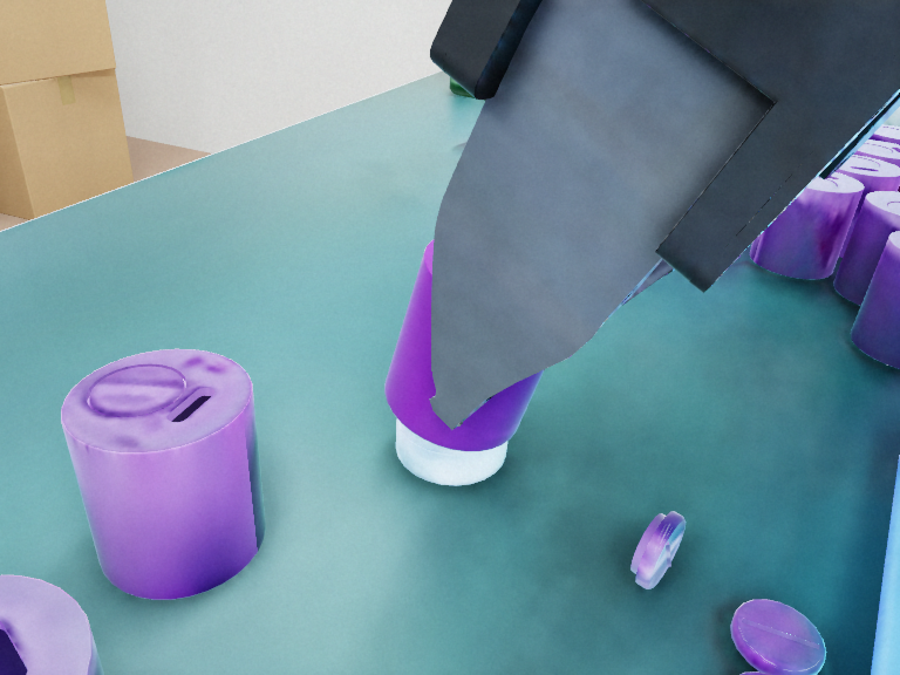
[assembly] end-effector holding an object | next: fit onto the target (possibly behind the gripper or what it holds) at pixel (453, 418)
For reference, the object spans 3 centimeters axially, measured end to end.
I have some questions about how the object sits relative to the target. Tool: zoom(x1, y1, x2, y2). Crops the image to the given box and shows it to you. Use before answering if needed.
zoom(310, 300, 560, 550)
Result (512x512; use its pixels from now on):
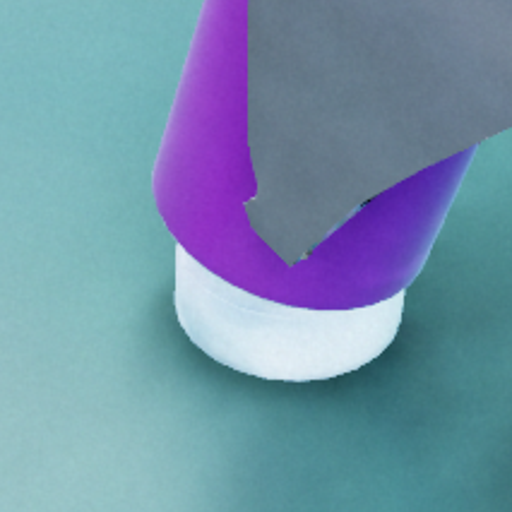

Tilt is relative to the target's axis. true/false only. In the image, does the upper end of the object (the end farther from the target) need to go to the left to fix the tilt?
true

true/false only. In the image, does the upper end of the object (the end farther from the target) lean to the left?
false

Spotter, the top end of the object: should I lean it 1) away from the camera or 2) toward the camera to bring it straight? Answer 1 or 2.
1

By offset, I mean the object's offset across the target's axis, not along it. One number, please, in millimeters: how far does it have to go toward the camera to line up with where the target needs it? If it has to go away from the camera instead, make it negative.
-2.4 mm

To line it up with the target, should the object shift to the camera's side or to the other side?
the other side

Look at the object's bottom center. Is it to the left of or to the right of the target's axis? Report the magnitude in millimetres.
0.4 mm left

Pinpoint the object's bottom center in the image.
(291, 207)

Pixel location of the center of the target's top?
(292, 242)

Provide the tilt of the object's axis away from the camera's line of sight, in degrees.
51

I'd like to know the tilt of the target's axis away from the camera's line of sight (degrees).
53

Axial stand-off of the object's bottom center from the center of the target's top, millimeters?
6.0 mm

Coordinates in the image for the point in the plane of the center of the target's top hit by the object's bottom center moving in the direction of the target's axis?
(287, 256)

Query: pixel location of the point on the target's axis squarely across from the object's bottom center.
(296, 192)
